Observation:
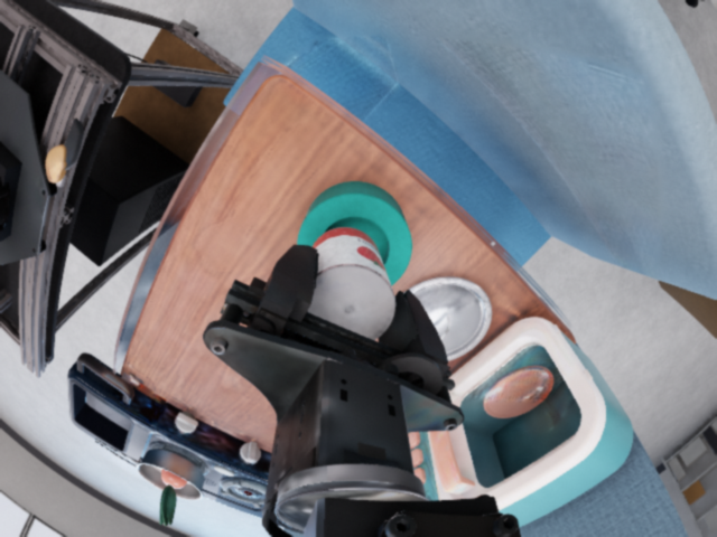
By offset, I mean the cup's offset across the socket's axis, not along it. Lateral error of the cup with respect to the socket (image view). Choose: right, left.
Left

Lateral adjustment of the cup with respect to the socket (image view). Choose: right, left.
Right

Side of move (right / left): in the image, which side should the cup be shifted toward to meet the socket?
Right

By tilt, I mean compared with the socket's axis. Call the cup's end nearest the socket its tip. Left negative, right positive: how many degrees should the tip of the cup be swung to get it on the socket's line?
4°

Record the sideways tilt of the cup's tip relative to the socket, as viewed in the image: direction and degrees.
Left, 4°

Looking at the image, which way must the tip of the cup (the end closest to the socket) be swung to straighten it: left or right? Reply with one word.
right

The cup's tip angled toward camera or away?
away

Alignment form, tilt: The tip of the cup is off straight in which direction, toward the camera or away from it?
The tip is off straight by 4° away from the camera.

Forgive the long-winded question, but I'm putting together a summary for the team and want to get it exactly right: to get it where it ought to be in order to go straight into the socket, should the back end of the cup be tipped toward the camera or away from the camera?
Away
